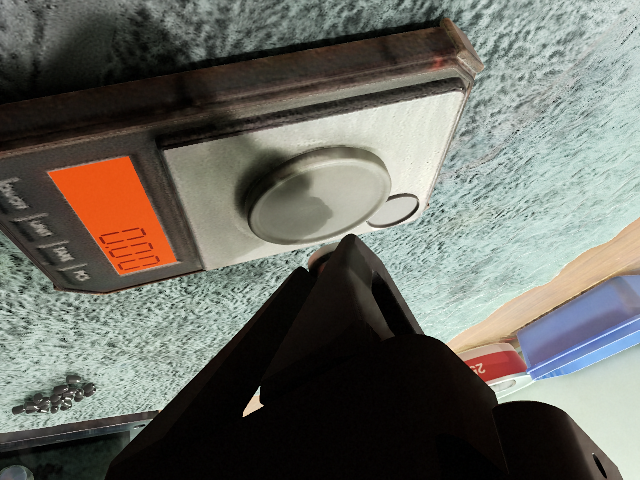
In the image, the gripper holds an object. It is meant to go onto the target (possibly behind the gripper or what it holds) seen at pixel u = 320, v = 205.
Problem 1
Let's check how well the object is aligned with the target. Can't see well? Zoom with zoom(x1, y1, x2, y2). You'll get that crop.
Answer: zoom(160, 60, 450, 350)
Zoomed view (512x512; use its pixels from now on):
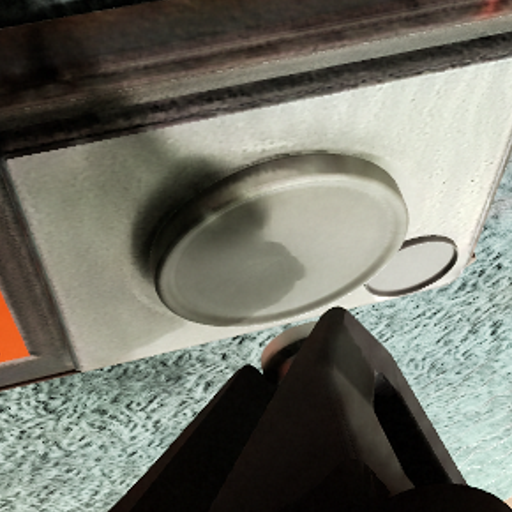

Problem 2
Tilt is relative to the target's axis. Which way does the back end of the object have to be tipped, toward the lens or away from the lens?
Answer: Away from the lens

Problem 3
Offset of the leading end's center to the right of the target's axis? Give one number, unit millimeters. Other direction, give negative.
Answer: -1

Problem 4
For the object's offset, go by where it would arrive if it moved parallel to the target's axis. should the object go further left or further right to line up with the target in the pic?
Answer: further right

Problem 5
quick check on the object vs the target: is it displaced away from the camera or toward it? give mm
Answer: away from the camera, 3 mm

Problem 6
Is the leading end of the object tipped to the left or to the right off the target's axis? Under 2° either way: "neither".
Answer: neither
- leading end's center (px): (308, 350)
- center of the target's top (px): (283, 256)
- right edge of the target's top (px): (409, 214)
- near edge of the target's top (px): (259, 184)
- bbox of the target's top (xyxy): [154, 172, 408, 325]
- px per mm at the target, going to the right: 5.8
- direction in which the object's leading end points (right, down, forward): [-0.24, -0.78, 0.58]
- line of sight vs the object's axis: 57°
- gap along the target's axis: 17 mm
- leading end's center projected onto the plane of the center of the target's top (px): (280, 265)
